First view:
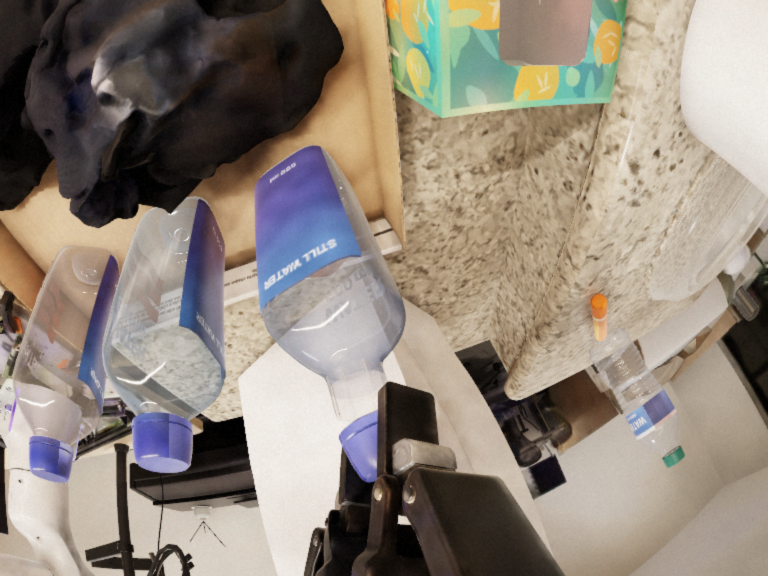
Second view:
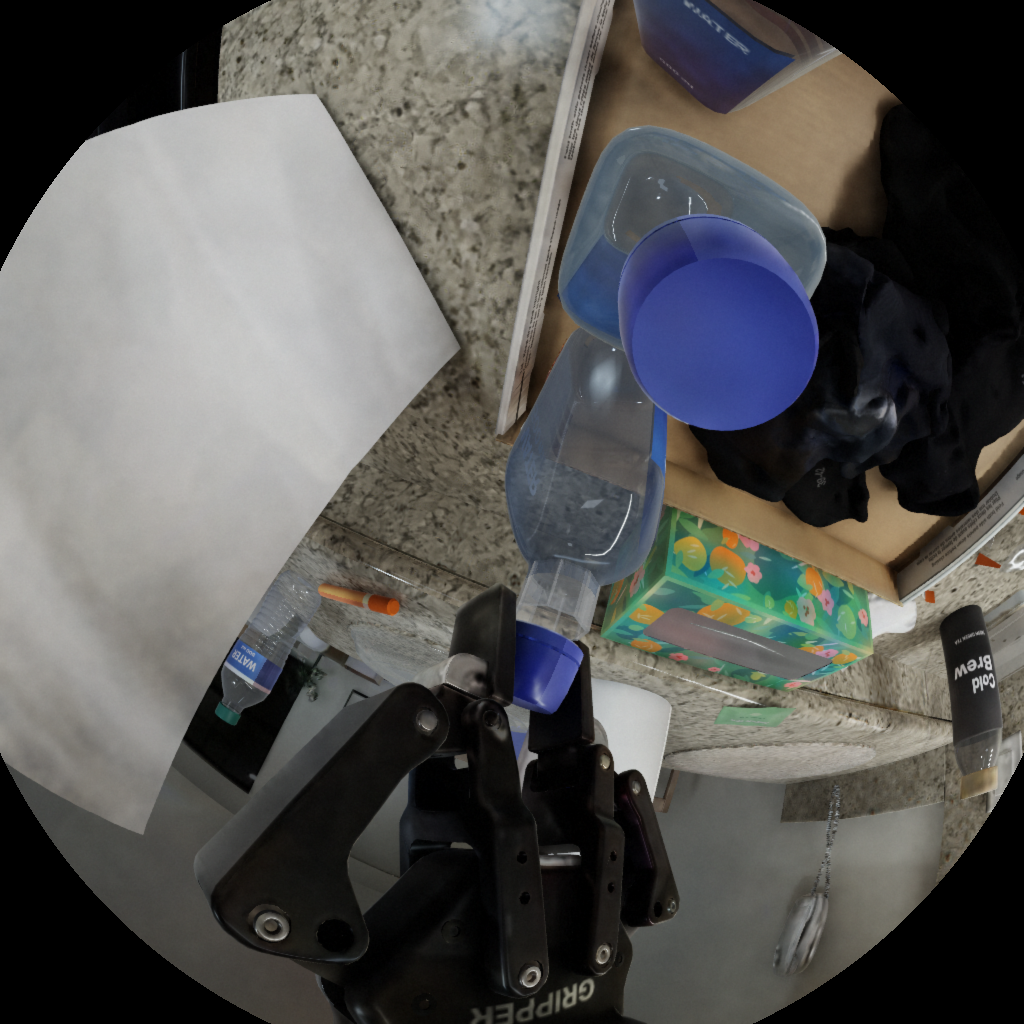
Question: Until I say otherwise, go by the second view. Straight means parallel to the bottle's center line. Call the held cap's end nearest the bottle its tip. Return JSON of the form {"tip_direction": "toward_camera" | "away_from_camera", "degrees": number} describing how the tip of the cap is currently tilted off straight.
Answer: {"tip_direction": "toward_camera", "degrees": 6}

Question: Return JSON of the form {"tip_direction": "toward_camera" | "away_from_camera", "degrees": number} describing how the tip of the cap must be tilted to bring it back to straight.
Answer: {"tip_direction": "away_from_camera", "degrees": 6}

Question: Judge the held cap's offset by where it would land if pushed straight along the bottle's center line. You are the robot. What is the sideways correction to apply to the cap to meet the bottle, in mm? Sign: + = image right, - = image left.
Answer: +2.3 mm

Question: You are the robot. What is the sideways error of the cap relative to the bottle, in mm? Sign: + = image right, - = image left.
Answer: -2.3 mm

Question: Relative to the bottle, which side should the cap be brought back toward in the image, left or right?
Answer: Right

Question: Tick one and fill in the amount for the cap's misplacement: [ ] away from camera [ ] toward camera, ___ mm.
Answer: Away from camera, 1.5 mm

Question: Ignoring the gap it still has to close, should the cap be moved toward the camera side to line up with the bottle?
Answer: Yes

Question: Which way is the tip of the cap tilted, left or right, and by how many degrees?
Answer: Right, 2 degrees
